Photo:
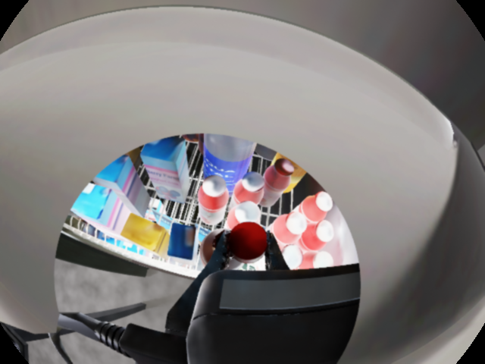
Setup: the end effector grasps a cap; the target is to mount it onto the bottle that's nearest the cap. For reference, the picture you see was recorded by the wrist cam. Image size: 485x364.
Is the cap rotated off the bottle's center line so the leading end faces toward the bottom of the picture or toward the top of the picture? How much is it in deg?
0.0°
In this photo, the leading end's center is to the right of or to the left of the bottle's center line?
right
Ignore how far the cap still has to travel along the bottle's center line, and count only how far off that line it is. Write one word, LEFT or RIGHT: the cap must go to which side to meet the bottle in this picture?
LEFT
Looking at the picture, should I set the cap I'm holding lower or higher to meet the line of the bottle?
higher
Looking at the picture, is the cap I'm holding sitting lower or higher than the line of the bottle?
lower
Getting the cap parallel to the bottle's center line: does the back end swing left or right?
right
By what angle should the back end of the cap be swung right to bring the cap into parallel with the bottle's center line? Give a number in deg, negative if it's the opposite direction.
+10.7
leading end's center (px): (247, 244)
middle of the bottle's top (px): (227, 243)
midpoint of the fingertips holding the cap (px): (248, 235)
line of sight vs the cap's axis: 11.4°
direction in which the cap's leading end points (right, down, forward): [0.01, 0.50, 0.87]
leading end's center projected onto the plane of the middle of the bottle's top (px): (244, 247)
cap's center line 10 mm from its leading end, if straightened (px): (250, 241)
